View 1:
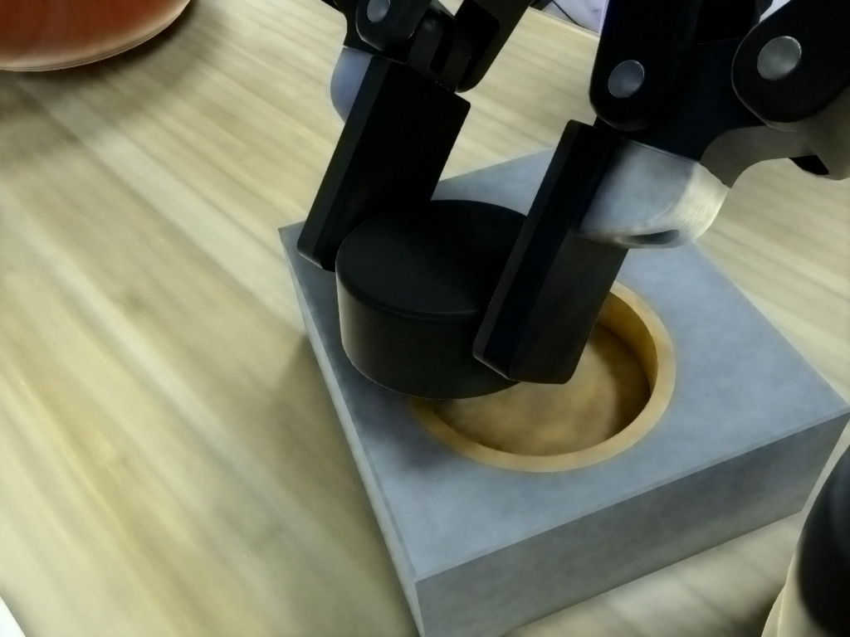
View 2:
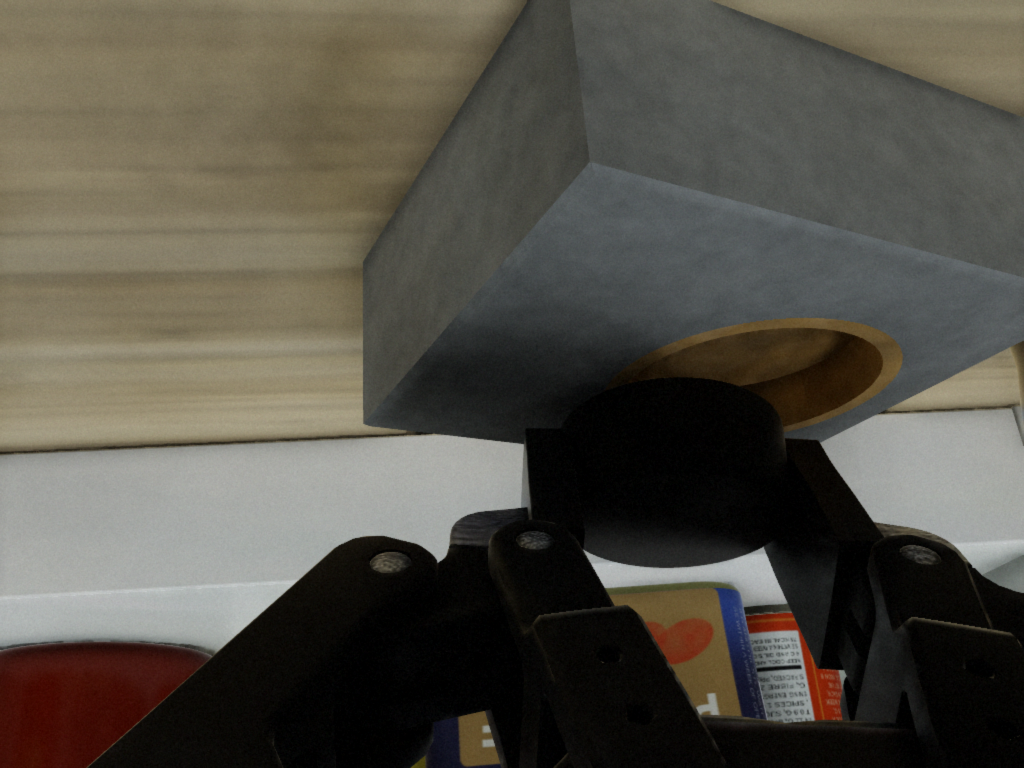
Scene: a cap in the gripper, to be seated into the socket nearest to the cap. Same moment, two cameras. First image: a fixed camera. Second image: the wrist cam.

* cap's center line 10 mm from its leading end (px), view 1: (448, 282)
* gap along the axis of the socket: 5.0 mm
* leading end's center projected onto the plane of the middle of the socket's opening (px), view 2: (664, 412)
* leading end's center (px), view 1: (449, 328)
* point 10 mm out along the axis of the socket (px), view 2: (758, 443)
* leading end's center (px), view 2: (668, 438)

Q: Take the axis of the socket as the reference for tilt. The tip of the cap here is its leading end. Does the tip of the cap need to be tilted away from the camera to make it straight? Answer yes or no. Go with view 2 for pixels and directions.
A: no

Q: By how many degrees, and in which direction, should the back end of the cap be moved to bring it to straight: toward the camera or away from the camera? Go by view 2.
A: 10°, away from the camera
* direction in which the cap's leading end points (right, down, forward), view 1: [0.03, 0.80, 0.59]

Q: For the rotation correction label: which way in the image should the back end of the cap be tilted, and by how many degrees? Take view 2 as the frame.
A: Right, 3°

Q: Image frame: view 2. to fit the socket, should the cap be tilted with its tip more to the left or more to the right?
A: left
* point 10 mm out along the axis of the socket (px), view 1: (534, 316)
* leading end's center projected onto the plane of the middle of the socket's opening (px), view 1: (450, 346)
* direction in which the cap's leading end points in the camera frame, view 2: [0.02, -0.83, 0.56]
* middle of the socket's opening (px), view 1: (533, 354)
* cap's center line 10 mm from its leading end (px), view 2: (672, 488)
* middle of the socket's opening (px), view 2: (748, 388)

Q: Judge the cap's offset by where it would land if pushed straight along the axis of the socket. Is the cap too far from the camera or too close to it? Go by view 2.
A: Too far from the camera, by 4.8 mm.

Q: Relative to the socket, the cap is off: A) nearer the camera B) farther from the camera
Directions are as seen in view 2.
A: B
